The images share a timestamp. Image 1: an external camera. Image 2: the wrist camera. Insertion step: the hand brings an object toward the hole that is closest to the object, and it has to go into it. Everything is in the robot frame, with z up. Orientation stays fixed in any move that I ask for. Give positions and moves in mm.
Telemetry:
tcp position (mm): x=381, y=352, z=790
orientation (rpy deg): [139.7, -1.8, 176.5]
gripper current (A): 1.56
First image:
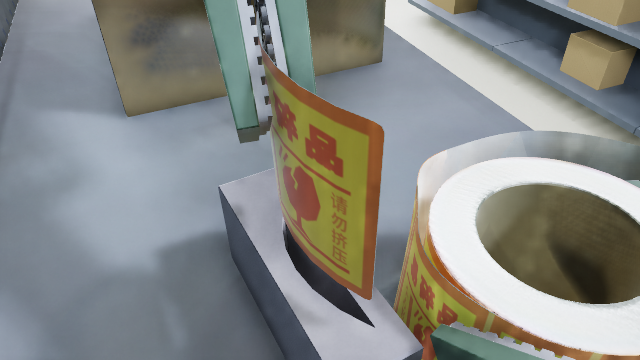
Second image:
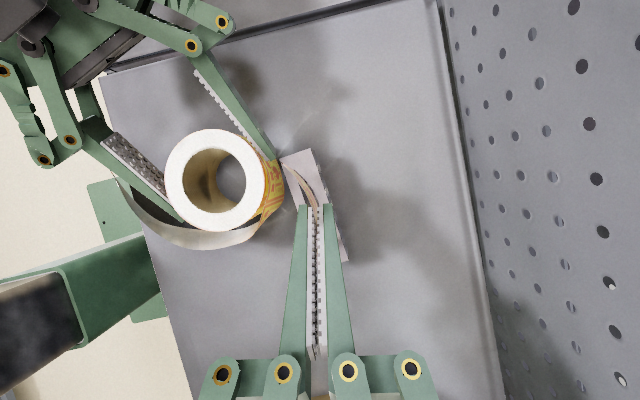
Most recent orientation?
[139.7, -1.8, 176.5]
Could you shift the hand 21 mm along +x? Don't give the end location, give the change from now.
x=21, y=0, z=0
